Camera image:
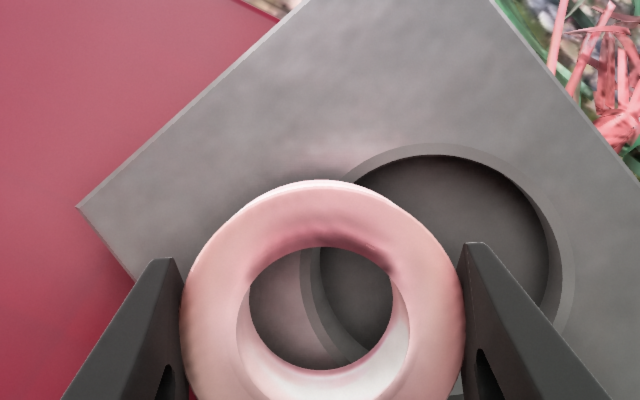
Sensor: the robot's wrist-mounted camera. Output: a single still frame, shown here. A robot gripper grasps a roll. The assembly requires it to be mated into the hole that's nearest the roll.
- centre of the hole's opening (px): (431, 278)
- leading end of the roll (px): (321, 300)
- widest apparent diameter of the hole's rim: 253 px
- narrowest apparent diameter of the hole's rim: 240 px
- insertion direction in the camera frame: [0.17, -0.13, 0.98]
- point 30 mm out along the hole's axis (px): (436, 336)
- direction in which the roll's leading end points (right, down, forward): [-0.01, -0.09, 1.00]
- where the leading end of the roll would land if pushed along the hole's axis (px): (325, 291)

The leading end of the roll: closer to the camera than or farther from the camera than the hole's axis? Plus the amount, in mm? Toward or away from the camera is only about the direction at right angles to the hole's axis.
8.0 mm farther

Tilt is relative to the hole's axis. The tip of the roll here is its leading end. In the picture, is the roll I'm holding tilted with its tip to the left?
Yes

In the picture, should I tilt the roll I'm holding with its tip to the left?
No

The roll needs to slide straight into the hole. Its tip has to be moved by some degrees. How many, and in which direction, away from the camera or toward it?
5 degrees, toward the camera.

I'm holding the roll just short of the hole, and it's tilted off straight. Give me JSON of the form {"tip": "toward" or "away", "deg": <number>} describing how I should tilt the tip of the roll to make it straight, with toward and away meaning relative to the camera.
{"tip": "toward", "deg": 5}
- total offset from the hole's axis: 20.3 mm
